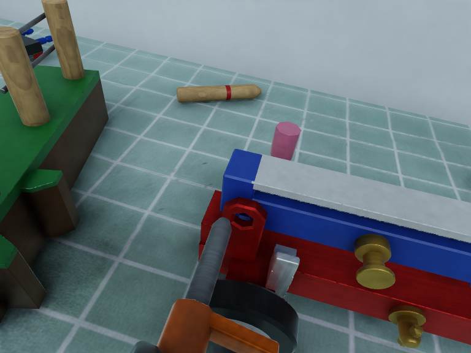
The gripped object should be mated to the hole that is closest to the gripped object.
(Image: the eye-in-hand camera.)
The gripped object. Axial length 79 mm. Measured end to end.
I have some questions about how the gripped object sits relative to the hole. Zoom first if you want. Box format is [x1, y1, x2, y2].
[150, 150, 290, 290]
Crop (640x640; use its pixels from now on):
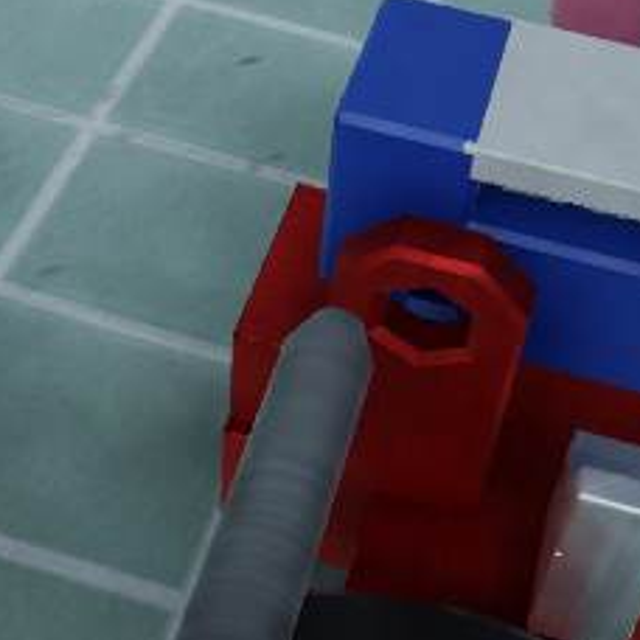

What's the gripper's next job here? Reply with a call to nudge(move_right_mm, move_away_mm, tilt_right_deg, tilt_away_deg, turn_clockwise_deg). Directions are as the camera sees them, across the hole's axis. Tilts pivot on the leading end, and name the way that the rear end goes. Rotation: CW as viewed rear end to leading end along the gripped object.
nudge(7.4, 6.0, -1, 1, 0)

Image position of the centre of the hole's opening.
(423, 327)

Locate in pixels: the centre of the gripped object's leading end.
(339, 323)

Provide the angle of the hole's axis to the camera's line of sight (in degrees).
51°

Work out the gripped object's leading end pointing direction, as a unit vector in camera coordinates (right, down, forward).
[0.23, -0.64, 0.74]

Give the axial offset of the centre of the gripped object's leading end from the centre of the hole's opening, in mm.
7.3 mm

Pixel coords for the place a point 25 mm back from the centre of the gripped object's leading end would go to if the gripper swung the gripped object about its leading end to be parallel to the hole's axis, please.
(251, 572)

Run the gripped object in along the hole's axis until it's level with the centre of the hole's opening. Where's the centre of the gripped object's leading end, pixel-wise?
(361, 263)
